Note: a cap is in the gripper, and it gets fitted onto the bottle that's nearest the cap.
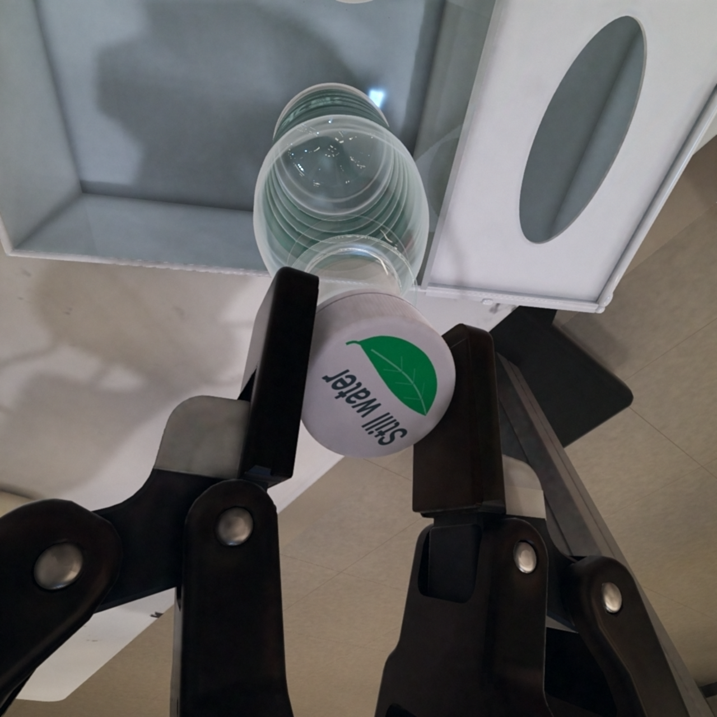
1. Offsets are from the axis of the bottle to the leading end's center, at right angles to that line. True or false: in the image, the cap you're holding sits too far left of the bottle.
False
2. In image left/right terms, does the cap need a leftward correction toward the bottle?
Yes
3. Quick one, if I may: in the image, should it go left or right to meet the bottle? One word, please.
left
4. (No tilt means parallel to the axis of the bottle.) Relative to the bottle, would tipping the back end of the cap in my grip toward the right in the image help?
No
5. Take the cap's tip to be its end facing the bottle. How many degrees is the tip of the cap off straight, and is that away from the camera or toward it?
11.2°, away from the camera
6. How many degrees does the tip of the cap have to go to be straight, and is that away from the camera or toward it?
11.2°, toward the camera
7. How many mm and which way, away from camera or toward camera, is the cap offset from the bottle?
1.7 mm away from the camera.
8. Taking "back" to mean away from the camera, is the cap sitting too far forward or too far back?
too far back
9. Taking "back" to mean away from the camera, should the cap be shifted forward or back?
forward
